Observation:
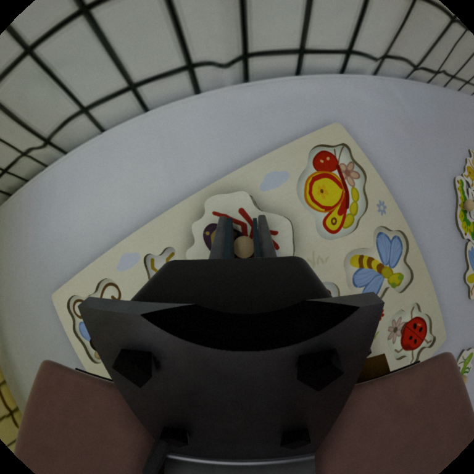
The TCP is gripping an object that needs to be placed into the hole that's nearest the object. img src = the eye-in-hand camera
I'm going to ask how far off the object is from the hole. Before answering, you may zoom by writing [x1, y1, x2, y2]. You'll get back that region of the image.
[160, 140, 380, 360]
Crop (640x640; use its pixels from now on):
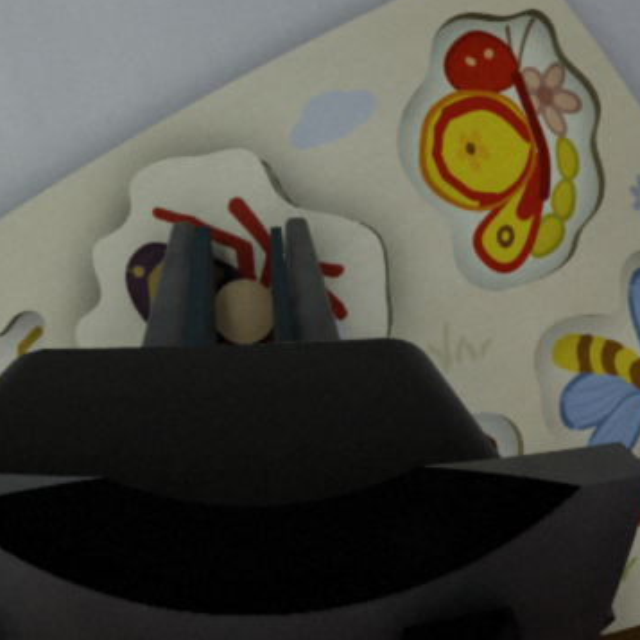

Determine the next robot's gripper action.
Swing the object's back end 7.9° up in the image, pivoting on its leading end. Move the object 3.2 mm right and 1.9 mm up in the image. Then slide it straight in.
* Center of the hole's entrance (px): (248, 298)
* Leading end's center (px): (232, 304)
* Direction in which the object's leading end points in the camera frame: [0.04, -0.03, 1.00]

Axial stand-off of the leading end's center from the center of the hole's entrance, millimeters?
Unclear from nearly end-on: about 0 to 10 mm. A side view would help.
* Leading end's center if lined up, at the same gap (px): (247, 294)
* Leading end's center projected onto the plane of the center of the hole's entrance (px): (234, 306)
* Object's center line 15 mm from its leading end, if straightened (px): (227, 298)
